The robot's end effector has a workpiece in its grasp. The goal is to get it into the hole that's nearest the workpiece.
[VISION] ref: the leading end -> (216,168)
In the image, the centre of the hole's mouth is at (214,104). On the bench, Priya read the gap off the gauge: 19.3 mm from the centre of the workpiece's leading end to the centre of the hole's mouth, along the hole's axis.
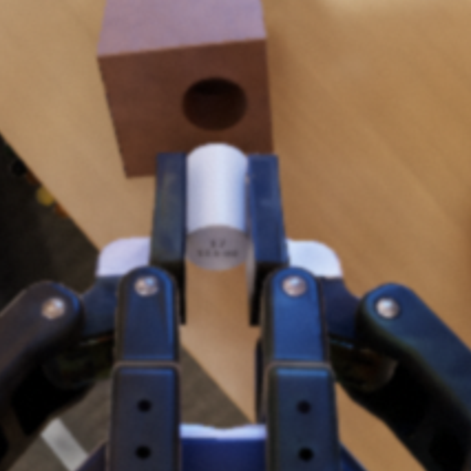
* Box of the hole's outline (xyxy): [181, 77, 247, 130]
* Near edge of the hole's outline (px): (213,77)
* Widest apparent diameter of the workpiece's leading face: 67 px
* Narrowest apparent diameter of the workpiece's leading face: 48 px
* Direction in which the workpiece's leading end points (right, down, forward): [0.01, -0.70, 0.71]
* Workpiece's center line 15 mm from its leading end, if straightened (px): (218,210)
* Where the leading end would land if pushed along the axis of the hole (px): (214,122)
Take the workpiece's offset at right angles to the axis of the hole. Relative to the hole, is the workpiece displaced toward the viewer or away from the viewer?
Away from the viewer
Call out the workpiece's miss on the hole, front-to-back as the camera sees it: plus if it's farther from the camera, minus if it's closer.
+6.0 mm
